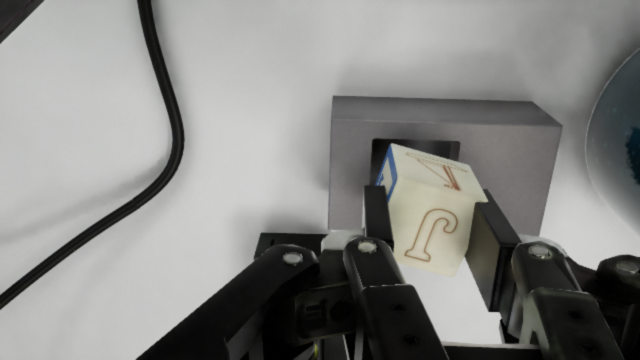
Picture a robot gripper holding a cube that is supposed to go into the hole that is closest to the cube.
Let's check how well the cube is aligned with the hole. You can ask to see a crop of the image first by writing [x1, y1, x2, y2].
[350, 100, 530, 280]
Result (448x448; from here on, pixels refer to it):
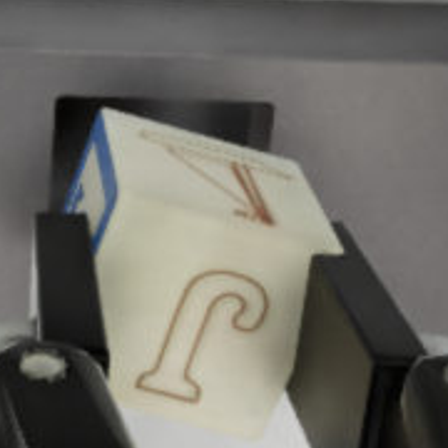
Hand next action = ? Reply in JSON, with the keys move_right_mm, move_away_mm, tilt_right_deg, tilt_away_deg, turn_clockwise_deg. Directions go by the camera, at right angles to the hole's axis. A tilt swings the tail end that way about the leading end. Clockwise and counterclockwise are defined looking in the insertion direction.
{"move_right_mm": -0.1, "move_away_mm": -0.3, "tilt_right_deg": 1, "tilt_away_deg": -1, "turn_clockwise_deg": -15}
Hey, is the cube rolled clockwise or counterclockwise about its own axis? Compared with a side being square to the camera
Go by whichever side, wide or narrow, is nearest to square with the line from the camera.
Clockwise
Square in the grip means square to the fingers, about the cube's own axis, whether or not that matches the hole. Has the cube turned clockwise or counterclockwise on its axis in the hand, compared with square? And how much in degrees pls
Clockwise, 15°
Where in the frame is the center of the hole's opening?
[155, 198]
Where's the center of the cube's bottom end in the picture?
[164, 221]
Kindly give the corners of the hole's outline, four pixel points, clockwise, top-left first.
[55, 95], [276, 102], [249, 294], [43, 287]
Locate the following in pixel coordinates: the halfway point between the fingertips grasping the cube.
[180, 280]
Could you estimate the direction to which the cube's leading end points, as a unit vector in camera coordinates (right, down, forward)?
[0.05, -0.42, 0.91]
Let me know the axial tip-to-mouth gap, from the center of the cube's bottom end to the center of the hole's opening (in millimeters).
8.2 mm
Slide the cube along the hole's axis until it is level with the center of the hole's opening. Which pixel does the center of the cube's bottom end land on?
[157, 199]
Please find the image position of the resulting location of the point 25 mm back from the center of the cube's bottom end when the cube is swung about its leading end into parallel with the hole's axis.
[188, 303]
